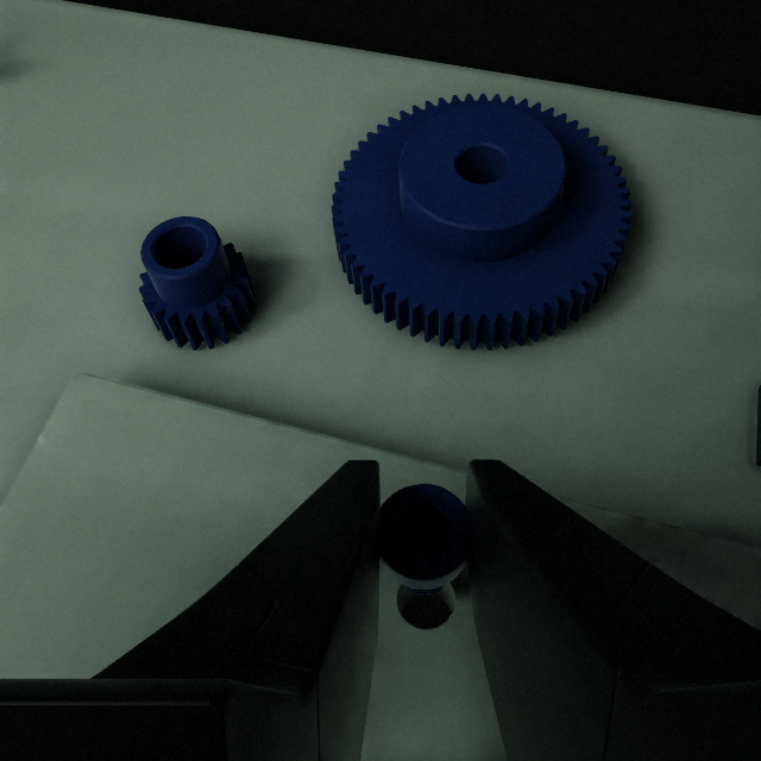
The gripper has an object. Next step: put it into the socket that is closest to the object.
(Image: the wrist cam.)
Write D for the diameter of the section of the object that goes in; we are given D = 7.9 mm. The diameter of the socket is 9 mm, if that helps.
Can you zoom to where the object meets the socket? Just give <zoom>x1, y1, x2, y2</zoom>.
<zoom>300, 440, 530, 670</zoom>
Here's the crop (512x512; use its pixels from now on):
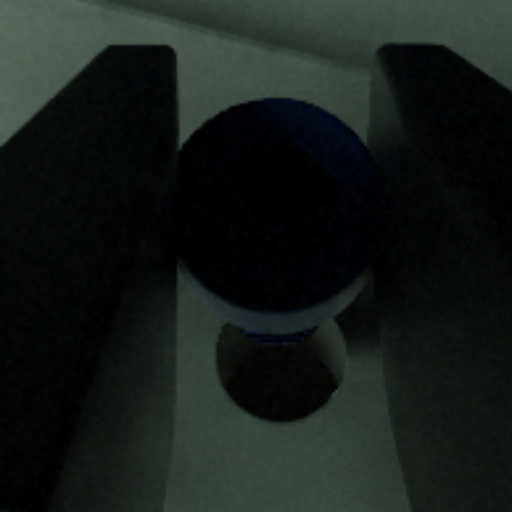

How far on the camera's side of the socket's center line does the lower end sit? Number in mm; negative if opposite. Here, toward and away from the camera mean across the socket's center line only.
-4

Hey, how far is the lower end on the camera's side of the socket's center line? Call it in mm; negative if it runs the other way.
-4

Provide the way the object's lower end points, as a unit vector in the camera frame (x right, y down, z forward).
[0.05, 0.38, 0.92]

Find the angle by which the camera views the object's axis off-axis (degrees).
10°

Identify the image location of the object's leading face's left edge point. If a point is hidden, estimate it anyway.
[219, 288]

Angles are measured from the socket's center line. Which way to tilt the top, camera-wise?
Away from the camera.

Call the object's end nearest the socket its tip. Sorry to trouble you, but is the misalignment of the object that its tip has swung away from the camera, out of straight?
Yes

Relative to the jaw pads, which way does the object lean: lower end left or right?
Right

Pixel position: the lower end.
[276, 287]

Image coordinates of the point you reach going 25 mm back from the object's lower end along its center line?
[275, 212]

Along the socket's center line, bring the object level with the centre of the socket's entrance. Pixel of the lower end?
[277, 303]

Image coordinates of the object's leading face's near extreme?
[279, 346]

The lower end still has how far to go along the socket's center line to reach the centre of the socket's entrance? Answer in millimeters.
Can't tell exactly when looking along the axis: roughly 0 to 11 mm. A side view would settle it.

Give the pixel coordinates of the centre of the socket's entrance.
[280, 355]

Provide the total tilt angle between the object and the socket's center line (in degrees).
7°
